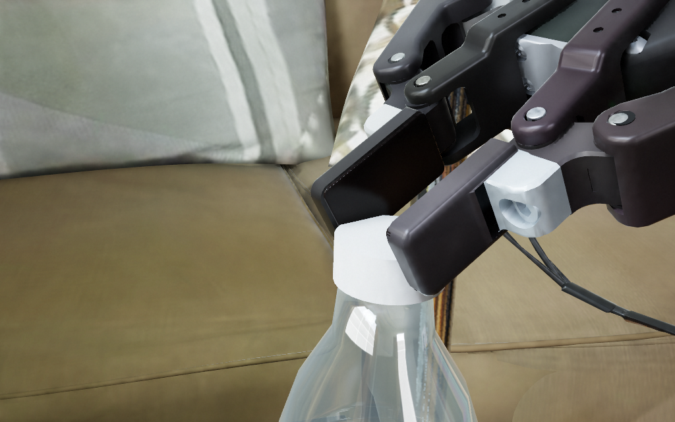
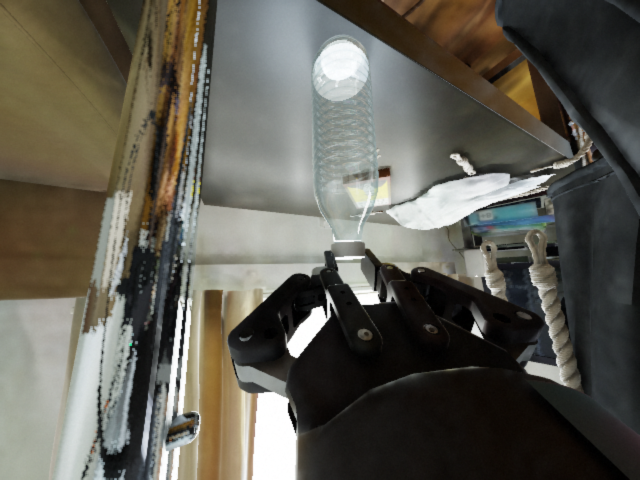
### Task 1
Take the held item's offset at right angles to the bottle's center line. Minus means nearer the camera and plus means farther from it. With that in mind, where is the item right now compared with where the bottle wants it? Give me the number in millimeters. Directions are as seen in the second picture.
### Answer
-1.7 mm
